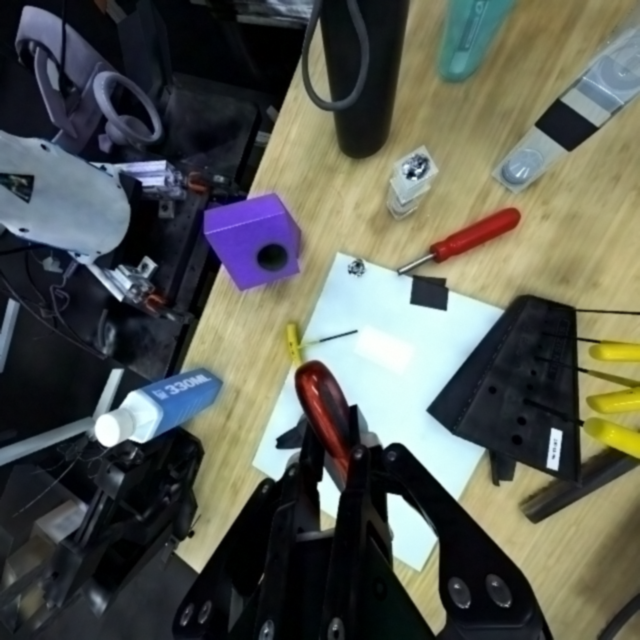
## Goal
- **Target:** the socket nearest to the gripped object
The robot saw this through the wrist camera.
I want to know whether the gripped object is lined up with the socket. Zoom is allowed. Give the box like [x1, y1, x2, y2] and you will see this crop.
[140, 180, 490, 530]
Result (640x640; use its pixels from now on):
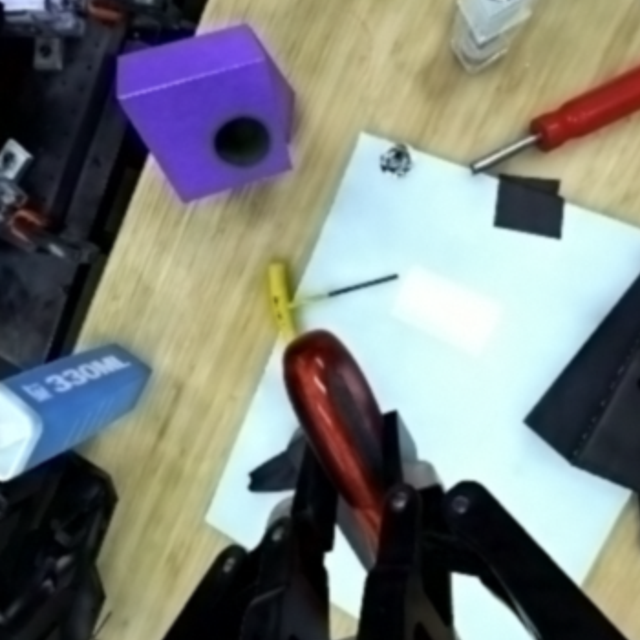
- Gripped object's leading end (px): (302, 335)
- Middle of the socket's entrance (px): (243, 143)
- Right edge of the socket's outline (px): (269, 135)
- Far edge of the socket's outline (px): (250, 165)
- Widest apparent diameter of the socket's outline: 56 px
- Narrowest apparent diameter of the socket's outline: 49 px
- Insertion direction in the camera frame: [-0.34, -0.75, 0.57]
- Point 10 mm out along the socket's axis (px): (246, 152)
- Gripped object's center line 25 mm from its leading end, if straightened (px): (322, 393)
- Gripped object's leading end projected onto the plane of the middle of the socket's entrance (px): (239, 144)
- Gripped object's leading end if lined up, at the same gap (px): (309, 333)
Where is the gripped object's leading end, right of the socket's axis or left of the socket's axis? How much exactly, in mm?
2.8 mm left
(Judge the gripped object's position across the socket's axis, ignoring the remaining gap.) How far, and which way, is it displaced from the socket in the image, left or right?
2.8 mm left
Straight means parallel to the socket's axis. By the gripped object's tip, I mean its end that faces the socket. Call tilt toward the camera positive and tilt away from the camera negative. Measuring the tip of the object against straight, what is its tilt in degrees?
+39°
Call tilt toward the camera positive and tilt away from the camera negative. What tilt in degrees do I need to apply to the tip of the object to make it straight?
-39°
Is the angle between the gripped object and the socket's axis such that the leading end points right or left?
Left
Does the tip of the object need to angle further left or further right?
Further right
